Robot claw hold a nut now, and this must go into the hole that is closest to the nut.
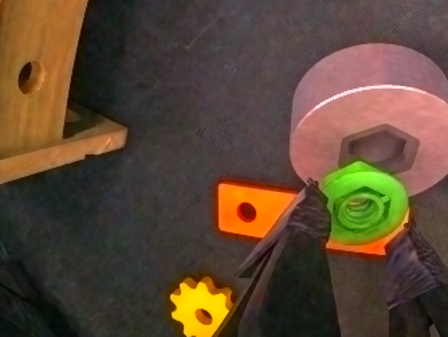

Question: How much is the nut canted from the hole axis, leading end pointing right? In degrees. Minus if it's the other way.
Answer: -7.9
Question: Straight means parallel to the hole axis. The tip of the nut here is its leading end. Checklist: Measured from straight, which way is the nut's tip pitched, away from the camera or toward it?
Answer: The tip is pitched 15.3° away from the camera.
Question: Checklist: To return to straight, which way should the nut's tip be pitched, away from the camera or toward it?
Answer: The tip should be pitched 15.3° toward the camera.
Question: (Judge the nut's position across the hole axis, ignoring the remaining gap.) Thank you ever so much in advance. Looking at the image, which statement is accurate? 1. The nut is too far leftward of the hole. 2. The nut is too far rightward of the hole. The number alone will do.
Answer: 1
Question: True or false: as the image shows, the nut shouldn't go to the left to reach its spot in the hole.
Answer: True
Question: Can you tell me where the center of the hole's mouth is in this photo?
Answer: (378, 154)
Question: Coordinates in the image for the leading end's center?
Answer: (355, 190)
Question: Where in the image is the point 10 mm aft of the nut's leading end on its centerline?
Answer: (360, 208)
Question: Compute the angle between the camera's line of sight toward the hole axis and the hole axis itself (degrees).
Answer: 49.7
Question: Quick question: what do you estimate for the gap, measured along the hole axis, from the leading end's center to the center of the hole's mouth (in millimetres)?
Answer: 17
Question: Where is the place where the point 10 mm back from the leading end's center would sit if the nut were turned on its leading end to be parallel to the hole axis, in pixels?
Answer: (356, 213)
